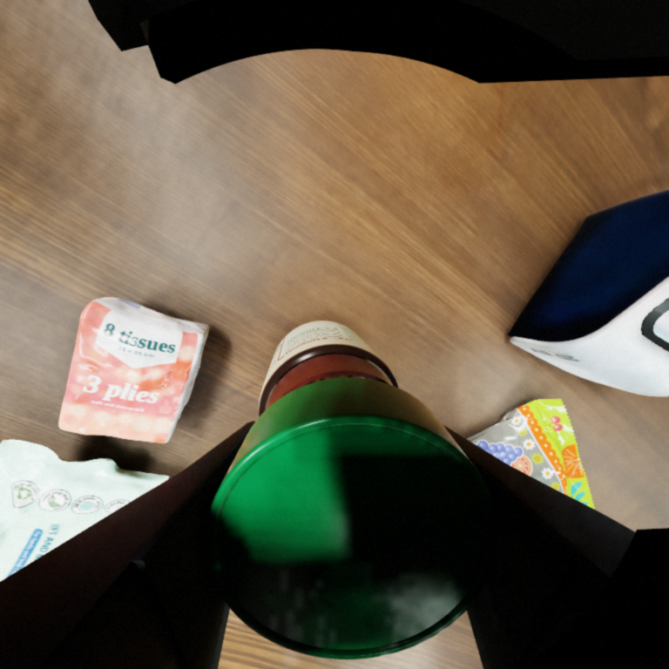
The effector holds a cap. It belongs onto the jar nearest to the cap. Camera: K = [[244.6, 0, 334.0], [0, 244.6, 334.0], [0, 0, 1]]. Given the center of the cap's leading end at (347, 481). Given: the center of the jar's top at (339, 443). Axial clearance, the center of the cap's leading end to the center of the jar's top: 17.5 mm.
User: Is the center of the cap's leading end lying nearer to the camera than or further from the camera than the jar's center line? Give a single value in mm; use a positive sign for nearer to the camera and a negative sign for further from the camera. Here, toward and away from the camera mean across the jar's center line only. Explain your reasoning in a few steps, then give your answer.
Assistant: Leading end at (347, 481), jar at (339, 443)
Gap along the axis ≈ 17.5 mm
Pushed straight on, it lands at (338, 443)
Its miss has a component of 0.9 px nearer to the camera
Scale that way ≈ 2.26 px/mm
Offset = 0.9 / 2.26 = 0.4 mm
So: 0.4
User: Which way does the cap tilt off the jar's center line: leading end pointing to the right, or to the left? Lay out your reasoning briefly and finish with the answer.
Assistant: Leading end at (347, 481)
20 mm back along its center line: (352, 549)
If it were straight, that would be at (363, 552)
The difference has a component of 9.5 px to the left
At about 4.43 px/mm, that's 9.5 / 4.43 = 2.1 mm
Its back end leans asin(2.1 / 20) = 6° that way, so its leading end points to the right
So: right
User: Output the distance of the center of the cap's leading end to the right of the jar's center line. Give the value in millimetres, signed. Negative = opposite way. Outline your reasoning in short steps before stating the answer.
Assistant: Leading end at (347, 481), jar at (339, 443)
Gap along the axis ≈ 17.5 mm
Pushed straight on, it lands at (338, 443)
Its miss has a component of 1.4 px to the left
Scale that way ≈ 2.67 px/mm
Offset = 1.4 / 2.67 = 0.5 mm
So: -0.5
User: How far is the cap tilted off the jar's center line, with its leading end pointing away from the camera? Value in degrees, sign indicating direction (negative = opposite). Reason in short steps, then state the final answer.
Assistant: If it were straight, the cap would be seen about 46° from end-on
It's seen about 42° from end-on
Its back end leans 46 - 42 = 4° nearer to the camera, so its leading end points further from the camera
So: 4
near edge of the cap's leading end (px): (324, 379)
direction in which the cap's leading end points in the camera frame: [-0.02, -0.18, 0.98]
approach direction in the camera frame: [-0.14, -0.24, 0.96]
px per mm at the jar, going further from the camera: 2.3
